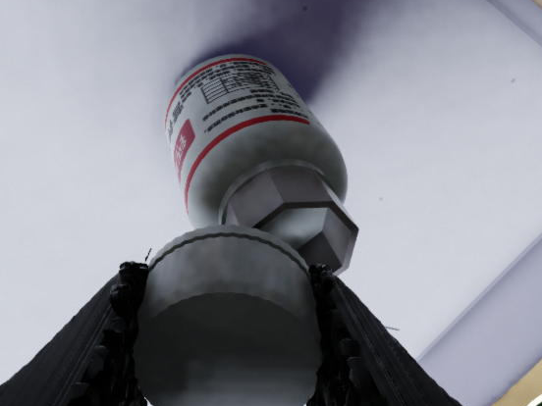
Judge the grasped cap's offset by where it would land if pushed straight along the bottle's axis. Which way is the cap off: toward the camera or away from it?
Toward the camera, 5.0 mm.

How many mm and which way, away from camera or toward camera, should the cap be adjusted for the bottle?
5.0 mm away from the camera.

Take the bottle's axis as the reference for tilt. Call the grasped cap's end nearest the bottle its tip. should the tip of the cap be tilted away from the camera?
no

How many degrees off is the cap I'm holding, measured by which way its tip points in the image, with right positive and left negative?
11°

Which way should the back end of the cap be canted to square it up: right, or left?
It should be canted right.

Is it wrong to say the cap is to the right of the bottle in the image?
Yes

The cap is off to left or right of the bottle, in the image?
Left
